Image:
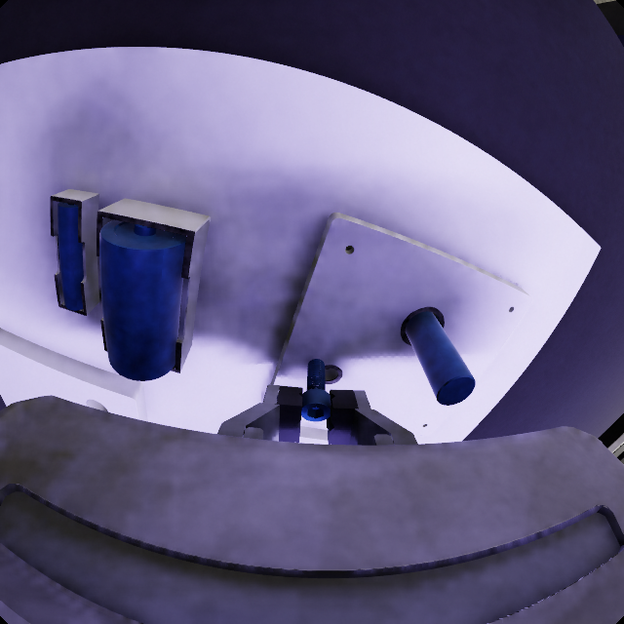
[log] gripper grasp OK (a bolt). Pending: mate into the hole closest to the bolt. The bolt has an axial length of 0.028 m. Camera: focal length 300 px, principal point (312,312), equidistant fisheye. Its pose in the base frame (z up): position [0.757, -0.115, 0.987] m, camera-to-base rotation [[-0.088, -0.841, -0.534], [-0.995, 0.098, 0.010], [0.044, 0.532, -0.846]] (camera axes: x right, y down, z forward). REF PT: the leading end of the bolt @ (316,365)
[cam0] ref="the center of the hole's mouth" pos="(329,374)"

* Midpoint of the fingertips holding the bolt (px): (314,400)
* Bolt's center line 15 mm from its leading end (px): (316,389)
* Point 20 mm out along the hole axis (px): (333,406)
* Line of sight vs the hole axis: 45°
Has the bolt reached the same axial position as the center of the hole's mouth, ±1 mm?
Yes
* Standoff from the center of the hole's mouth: 1 mm
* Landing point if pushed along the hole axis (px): (316,364)
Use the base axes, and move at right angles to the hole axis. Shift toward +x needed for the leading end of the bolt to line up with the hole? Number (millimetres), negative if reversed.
-8
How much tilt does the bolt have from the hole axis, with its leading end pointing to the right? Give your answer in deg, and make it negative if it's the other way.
4
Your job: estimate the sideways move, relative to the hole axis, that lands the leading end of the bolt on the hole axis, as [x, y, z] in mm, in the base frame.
[-7.7, -5.6, 0.0]
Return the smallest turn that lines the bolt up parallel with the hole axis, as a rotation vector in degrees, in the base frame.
[4, 1, 0]
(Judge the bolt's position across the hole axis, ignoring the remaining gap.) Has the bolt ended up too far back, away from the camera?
No
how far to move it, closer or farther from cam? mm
farther, 8 mm
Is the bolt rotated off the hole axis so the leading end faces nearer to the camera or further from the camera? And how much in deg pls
1° nearer
